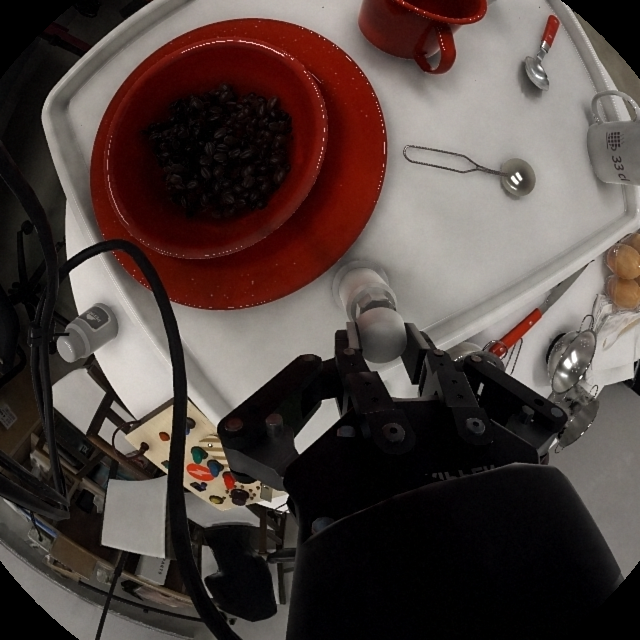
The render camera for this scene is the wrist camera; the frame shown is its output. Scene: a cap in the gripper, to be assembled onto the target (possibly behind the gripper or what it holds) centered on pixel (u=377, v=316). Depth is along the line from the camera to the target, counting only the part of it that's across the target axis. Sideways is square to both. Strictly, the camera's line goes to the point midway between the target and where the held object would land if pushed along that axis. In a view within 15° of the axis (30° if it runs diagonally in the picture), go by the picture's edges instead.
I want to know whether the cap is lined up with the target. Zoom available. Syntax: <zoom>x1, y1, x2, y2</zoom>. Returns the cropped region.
<zoom>340, 270, 440, 370</zoom>
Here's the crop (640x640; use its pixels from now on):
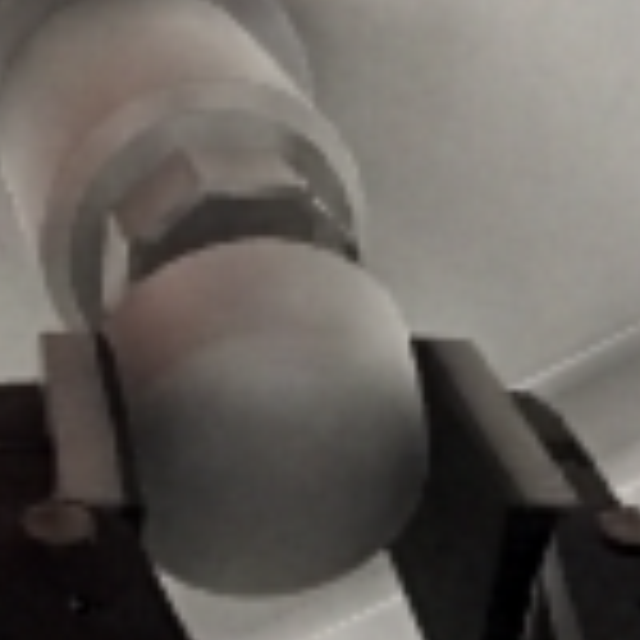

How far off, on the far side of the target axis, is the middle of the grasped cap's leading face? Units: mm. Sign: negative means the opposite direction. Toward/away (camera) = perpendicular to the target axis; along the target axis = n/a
2.1

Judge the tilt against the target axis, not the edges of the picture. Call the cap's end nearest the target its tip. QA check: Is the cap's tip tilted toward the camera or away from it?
The tip is tilted 5.7° toward the camera.

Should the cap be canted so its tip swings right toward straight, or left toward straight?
Left

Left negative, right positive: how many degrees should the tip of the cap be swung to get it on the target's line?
-8.6°
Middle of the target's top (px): (241, 296)
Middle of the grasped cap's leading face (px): (249, 385)
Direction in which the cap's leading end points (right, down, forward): [0.04, -0.53, 0.85]
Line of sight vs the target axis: 25.9 deg
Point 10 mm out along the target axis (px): (264, 334)
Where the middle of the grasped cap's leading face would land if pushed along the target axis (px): (219, 329)
